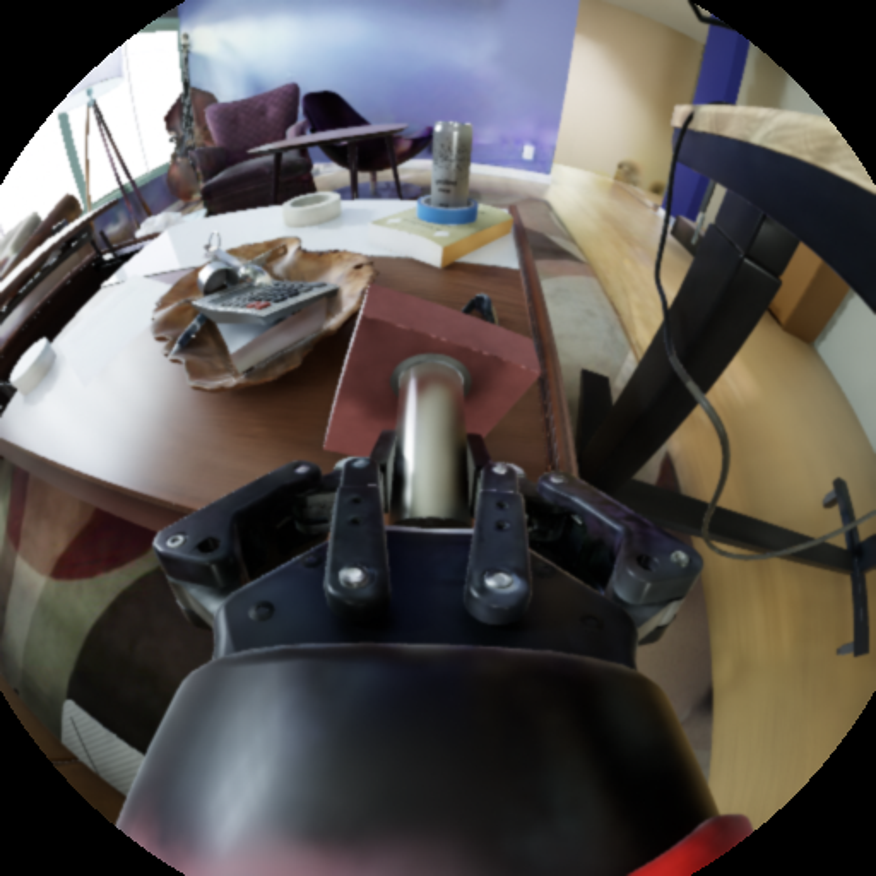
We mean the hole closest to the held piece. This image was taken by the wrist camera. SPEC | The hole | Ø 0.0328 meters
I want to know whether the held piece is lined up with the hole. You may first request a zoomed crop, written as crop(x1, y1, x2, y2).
crop(270, 330, 560, 620)
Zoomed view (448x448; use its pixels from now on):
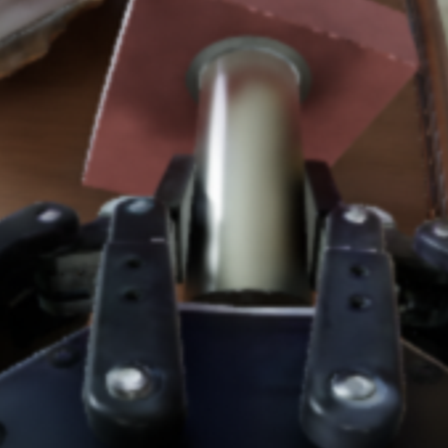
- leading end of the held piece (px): [249, 86]
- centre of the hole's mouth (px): [248, 83]
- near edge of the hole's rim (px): [248, 46]
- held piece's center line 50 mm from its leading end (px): [248, 219]
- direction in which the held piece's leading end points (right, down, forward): [-0.01, -0.80, 0.60]
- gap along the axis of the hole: 1.8 mm
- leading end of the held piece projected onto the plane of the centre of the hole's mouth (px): [249, 82]
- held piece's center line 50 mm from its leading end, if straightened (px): [250, 223]
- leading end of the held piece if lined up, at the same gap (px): [248, 87]
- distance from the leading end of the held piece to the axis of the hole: 0.3 mm
